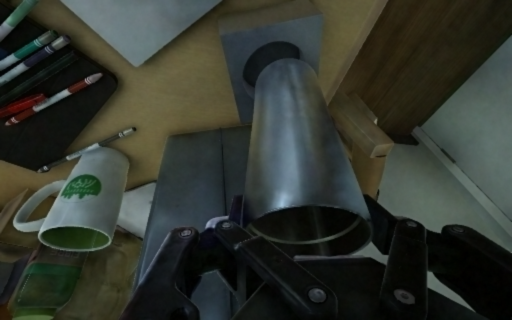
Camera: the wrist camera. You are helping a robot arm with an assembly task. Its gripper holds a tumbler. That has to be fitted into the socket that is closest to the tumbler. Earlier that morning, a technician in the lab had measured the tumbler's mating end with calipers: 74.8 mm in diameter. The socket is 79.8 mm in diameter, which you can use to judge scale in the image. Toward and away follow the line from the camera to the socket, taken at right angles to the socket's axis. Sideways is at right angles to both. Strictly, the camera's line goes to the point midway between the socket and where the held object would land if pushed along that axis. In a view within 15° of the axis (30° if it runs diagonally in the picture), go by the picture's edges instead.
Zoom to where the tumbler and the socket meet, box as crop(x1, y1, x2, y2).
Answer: crop(120, 30, 410, 320)
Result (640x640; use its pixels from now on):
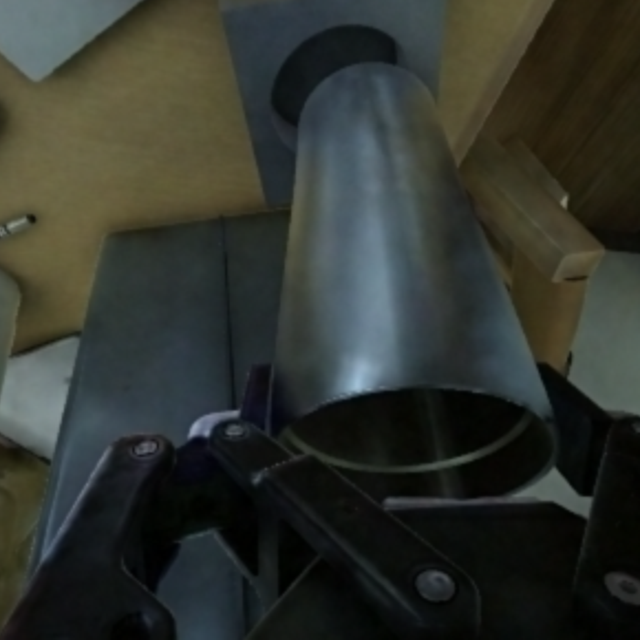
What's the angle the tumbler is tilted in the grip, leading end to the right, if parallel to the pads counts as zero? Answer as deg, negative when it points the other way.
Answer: 2
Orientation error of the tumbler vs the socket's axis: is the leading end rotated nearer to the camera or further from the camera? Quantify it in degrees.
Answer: further, 7 degrees
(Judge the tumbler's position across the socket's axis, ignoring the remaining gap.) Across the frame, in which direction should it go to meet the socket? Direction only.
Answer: left
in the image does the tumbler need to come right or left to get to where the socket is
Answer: left
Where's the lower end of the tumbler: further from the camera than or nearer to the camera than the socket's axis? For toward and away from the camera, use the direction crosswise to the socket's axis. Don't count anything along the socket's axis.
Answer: further
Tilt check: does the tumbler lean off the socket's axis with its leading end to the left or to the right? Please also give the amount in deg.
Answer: right, 8 degrees
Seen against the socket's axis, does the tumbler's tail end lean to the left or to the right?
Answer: left
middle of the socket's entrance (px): (342, 101)
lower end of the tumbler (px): (366, 130)
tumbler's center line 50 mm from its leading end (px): (373, 182)
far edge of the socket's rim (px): (366, 155)
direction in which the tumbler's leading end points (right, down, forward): [0.03, -0.71, 0.70]
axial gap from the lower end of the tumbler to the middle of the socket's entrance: 14 mm
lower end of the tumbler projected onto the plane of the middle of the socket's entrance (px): (360, 116)
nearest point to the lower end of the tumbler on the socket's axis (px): (348, 115)
